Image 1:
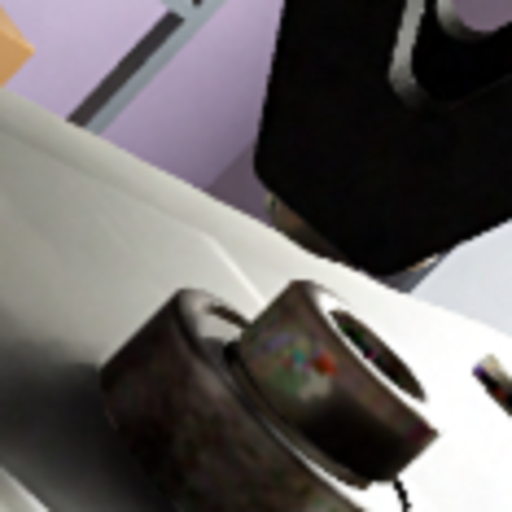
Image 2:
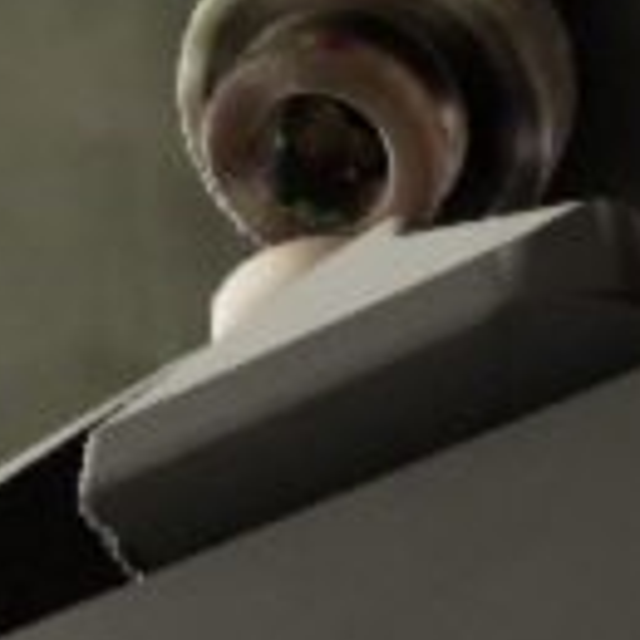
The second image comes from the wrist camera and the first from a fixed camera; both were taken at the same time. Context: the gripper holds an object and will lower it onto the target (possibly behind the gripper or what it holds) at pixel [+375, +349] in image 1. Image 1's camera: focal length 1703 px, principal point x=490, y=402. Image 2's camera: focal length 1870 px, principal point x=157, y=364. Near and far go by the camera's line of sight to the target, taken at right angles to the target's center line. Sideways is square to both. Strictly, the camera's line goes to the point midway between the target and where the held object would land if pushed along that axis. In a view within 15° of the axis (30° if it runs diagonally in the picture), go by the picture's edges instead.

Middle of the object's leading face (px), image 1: x=349, y=234
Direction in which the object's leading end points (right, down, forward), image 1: [-0.31, 0.84, 0.43]
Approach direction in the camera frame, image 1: [-0.71, 0.69, 0.15]
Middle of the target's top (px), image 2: x=316, y=163
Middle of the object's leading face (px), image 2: x=316, y=305
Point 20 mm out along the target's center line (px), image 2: x=218, y=298
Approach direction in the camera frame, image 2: [0.39, -0.53, 0.75]
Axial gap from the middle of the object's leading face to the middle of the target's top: 5.2 mm
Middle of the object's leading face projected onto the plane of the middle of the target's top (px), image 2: x=338, y=271
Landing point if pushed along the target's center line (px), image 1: x=308, y=275
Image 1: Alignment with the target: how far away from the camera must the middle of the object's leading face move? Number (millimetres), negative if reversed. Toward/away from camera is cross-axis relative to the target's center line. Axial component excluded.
-2.9
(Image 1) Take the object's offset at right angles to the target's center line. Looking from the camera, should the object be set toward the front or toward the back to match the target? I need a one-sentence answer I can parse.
It should be set toward the front.
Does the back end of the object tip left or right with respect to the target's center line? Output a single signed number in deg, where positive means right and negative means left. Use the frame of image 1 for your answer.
-24
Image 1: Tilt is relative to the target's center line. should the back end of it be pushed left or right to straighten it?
right
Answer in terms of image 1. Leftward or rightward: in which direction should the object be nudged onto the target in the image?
Rightward
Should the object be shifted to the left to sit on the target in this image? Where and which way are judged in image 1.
No
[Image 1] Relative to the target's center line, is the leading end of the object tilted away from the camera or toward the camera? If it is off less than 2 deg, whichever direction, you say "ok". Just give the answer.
Away
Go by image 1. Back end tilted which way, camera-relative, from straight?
Toward the camera.
